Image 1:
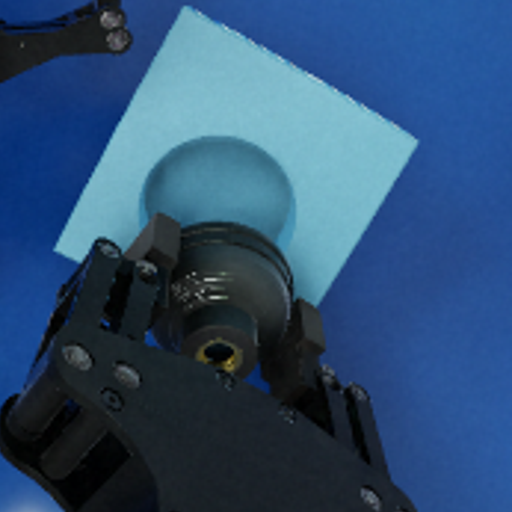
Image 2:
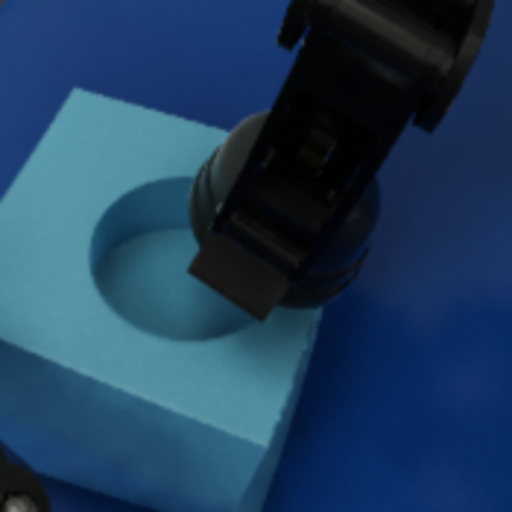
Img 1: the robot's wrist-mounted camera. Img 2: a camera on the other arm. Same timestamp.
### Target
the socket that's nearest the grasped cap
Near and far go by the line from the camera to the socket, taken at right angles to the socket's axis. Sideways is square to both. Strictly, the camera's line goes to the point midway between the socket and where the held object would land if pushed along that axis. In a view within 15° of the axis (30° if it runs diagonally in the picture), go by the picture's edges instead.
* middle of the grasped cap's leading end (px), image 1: [217, 284]
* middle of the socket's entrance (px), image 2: [188, 253]
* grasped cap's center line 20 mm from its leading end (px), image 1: [218, 329]
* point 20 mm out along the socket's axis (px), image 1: [216, 234]
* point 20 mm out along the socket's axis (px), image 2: [199, 189]
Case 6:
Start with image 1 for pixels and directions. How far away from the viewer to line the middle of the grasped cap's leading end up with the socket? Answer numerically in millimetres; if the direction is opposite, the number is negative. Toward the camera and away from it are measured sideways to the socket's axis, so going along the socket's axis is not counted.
-18.6
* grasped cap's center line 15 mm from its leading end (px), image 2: [304, 178]
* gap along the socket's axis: 5.1 mm
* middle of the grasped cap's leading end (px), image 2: [274, 229]
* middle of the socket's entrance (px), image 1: [217, 214]
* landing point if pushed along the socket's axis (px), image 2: [270, 244]
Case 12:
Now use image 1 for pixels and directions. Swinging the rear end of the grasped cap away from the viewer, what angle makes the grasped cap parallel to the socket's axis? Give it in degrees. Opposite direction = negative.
-15
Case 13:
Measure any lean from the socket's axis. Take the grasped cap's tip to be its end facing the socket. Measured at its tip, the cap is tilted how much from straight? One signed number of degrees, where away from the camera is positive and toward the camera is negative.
-15°
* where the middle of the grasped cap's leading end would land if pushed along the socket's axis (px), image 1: [217, 278]
